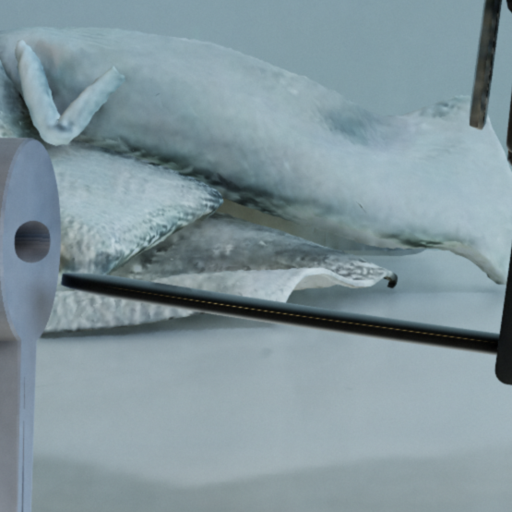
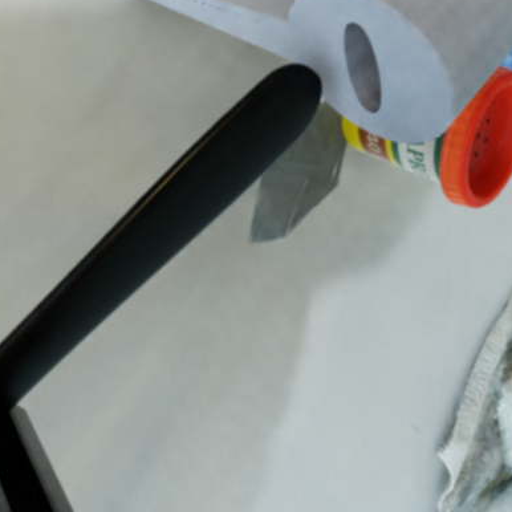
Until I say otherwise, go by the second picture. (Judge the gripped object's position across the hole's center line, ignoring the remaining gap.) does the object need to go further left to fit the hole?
no
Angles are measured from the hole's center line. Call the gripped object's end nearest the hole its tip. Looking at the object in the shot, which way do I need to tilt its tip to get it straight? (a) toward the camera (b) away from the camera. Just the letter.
b
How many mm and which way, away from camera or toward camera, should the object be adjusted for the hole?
3.9 mm toward the camera.
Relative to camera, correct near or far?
Near
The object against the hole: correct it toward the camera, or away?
toward the camera
